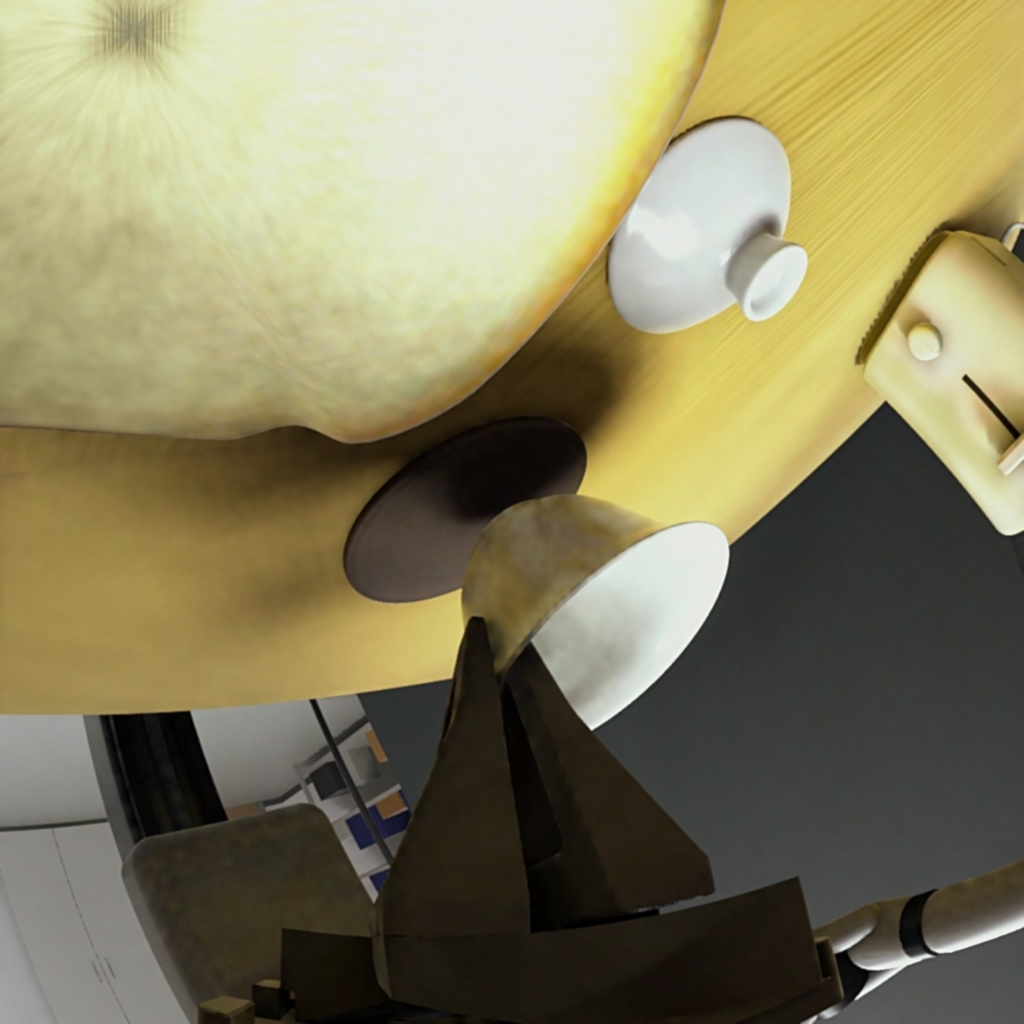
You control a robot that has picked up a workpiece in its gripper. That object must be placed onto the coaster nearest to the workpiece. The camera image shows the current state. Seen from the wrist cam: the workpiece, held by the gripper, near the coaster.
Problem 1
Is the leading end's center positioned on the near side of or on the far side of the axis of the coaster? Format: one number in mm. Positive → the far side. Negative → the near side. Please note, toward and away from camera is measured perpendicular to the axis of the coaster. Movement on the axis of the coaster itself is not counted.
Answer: -10.4
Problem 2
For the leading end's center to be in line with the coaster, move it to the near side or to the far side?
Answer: Far side
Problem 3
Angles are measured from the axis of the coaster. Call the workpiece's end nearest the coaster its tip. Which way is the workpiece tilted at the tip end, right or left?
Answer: Left
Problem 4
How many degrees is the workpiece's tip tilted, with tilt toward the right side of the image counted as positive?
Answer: -7°
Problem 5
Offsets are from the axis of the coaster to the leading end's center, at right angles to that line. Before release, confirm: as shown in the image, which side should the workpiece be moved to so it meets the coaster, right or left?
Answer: Left
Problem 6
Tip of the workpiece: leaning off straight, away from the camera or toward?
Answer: Away
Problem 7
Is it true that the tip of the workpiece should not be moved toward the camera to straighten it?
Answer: No
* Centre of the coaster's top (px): (474, 526)
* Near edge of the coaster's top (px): (428, 459)
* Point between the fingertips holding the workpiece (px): (489, 630)
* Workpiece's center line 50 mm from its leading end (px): (614, 650)
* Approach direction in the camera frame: [-0.50, -0.75, 0.44]
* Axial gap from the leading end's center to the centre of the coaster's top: 19.7 mm
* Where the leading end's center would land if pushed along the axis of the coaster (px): (488, 501)
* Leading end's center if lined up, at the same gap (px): (501, 569)
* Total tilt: 17 deg
